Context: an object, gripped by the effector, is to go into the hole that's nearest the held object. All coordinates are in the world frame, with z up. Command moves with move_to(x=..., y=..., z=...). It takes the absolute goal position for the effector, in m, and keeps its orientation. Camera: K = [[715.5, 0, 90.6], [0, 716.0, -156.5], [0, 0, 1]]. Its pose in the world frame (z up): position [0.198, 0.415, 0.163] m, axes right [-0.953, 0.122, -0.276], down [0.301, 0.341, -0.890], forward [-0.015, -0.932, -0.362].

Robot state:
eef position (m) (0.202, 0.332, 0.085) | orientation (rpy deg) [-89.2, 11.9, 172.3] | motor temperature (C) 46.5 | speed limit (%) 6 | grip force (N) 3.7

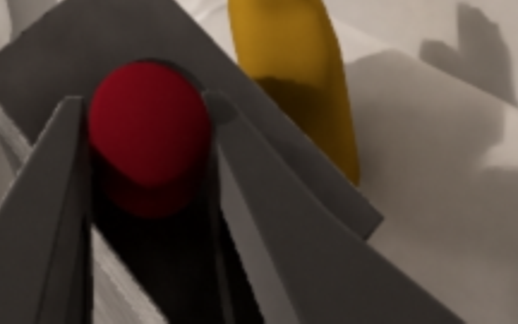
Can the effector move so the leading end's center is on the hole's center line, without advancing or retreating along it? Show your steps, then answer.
Now at (0.202, 0.332, 0.085)
Move by (-0.004, -0.004, 0.002)
x: 0.202 - 0.004 = 0.198
y: 0.332 - 0.004 = 0.328
z: 0.085 + 0.002 = 0.087
So: move_to(x=0.198, y=0.328, z=0.087)
